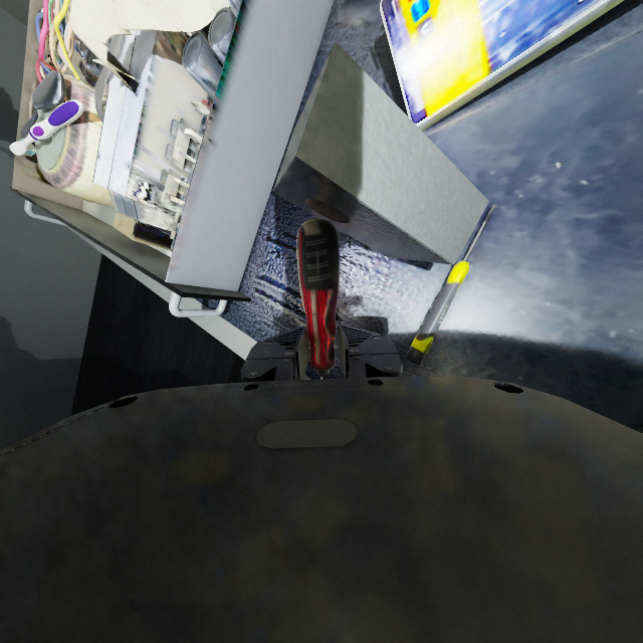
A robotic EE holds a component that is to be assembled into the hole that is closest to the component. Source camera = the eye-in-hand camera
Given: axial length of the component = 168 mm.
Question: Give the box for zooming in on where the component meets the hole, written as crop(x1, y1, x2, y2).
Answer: crop(180, 170, 410, 400)
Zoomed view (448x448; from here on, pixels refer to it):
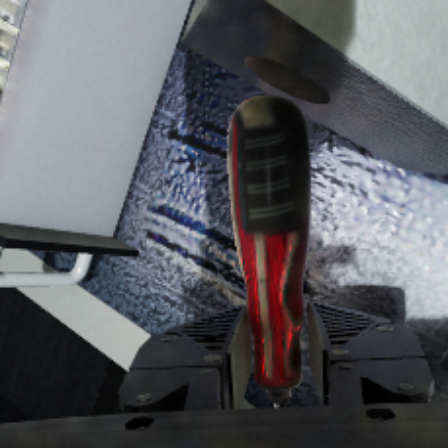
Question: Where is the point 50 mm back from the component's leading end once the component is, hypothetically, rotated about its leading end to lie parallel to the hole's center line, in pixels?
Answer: (218, 220)
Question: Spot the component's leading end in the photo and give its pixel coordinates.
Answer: (266, 96)
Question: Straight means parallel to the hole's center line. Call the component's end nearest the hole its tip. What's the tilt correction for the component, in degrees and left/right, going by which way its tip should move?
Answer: 26° right
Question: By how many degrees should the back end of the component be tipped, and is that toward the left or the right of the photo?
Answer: 26°, toward the left.
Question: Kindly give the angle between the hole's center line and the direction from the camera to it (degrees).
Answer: 76 degrees
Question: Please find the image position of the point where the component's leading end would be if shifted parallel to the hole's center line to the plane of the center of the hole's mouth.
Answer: (272, 81)
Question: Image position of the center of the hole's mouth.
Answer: (288, 81)
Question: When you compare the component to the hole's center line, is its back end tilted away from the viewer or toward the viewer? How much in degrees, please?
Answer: toward, 3 degrees
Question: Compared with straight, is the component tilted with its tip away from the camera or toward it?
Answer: It's tilted with its tip away from the camera.
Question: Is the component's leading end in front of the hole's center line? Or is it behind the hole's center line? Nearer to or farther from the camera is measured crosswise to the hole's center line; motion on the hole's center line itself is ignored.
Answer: behind
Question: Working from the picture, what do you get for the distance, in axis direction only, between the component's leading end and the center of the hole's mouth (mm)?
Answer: 6 mm
